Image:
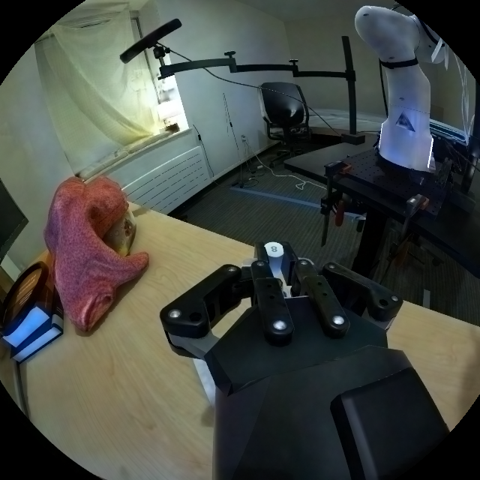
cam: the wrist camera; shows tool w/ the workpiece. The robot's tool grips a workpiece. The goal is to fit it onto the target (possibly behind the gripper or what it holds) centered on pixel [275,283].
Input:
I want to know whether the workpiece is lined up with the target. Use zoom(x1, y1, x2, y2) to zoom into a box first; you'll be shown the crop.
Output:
zoom(210, 230, 310, 330)
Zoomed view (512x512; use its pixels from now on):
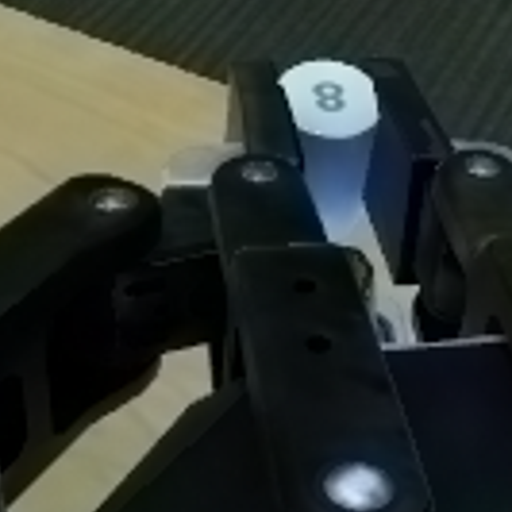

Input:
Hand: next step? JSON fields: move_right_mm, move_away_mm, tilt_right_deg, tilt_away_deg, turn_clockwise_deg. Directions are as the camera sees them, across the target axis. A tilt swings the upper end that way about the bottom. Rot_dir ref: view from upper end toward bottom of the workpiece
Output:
{"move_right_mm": 4.0, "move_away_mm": -4.3, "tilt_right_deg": -12, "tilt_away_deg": 2, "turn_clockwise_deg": 0}
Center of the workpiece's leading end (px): [307, 206]
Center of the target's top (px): [337, 273]
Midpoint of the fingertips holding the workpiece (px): [313, 108]
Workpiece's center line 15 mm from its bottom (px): [319, 149]
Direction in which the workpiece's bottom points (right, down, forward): [-0.01, 0.73, 0.69]
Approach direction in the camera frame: [0.19, 0.74, 0.64]
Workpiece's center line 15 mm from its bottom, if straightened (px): [300, 148]
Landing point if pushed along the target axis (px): [313, 256]
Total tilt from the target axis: 12 degrees
